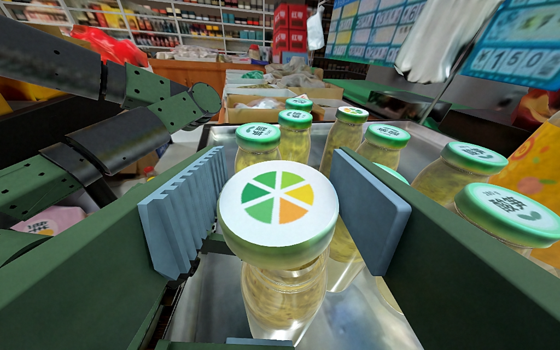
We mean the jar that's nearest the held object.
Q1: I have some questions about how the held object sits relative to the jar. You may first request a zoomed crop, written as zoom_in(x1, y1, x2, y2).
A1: zoom_in(180, 160, 350, 330)
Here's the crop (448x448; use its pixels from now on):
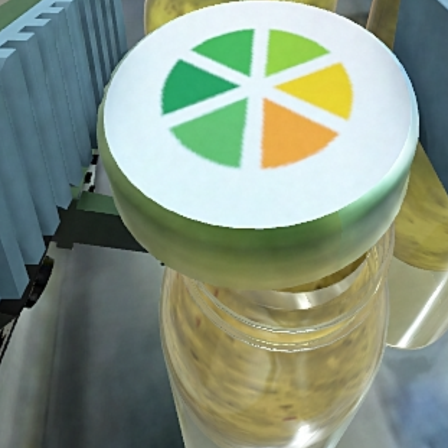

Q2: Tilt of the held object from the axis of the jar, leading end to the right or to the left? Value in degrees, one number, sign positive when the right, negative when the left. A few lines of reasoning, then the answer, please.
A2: Leading end at [259, 135]
10 mm back along its center line: [257, 97]
If it were straight, that would be at [262, 95]
The difference has a component of 4.1 px to the left
At about 6.01 px/mm, that's 4.1 / 6.01 = 0.7 mm
Its top leans asin(0.7 / 10) = 4° that way, so its leading end points to the right
Final answer: +4

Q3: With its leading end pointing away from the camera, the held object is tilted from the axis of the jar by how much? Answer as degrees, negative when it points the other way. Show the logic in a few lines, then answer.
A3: Leading end at [259, 135]
10 mm back along its center line: [257, 97]
If it were straight, that would be at [262, 95]
The difference has a component of 2.0 px nearer to the camera
At about 4.29 px/mm, that's 2.0 / 4.29 = 0.5 mm
Its top leans asin(0.5 / 10) = 3° that way, so its leading end points further from the camera
Final answer: +3

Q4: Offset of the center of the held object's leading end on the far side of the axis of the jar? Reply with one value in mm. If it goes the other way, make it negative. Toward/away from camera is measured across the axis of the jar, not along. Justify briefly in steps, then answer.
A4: Leading end at [259, 135], jar at [288, 193]
Gap along the axis ≈ 19.3 mm
Pushed straight on, it lands at [254, 197]
Its miss has a component of 8.8 px nearer to the camera
Scale that way ≈ 4.26 px/mm
Offset = 8.8 / 4.26 = 2.1 mm
Final answer: -2.1

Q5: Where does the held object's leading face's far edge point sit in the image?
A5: [273, 42]

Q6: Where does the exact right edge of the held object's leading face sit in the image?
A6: [408, 148]

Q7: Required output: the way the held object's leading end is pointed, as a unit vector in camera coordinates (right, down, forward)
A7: [0.02, 0.77, 0.63]

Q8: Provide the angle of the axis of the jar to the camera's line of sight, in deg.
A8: 34°
